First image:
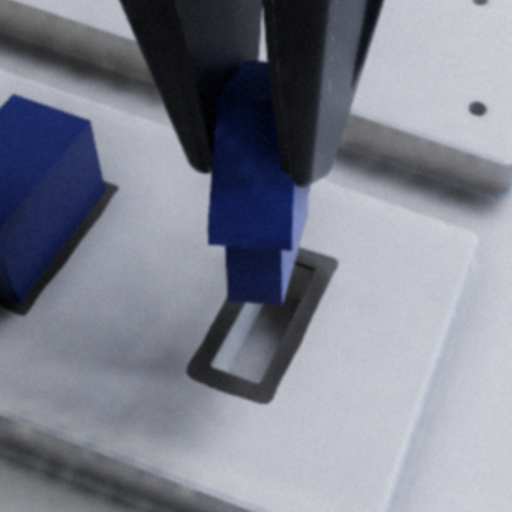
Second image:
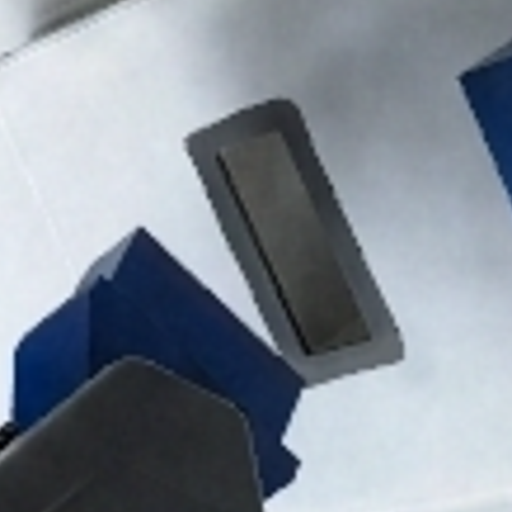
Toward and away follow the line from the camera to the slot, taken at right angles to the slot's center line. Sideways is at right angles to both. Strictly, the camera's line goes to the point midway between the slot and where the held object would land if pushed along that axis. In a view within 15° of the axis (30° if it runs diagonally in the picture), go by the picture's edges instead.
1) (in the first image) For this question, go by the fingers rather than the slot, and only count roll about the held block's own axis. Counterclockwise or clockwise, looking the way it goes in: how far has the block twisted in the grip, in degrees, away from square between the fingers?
counterclockwise, 6 degrees
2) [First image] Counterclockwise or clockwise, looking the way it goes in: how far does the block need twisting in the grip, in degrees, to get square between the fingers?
clockwise, 6 degrees
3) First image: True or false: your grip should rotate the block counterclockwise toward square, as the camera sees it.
False
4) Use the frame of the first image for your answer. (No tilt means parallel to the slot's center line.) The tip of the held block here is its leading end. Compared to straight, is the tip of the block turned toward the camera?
Yes
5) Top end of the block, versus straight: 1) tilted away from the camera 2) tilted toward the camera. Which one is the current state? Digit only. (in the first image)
1
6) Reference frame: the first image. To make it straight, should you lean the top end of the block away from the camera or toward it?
toward
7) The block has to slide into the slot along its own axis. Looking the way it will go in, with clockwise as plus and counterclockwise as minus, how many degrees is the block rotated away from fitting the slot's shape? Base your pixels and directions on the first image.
-14°
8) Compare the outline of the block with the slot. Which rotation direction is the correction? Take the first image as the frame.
Clockwise
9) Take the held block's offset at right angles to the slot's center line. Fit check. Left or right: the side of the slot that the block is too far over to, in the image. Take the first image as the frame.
Right
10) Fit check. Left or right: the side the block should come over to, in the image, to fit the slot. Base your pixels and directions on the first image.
Left
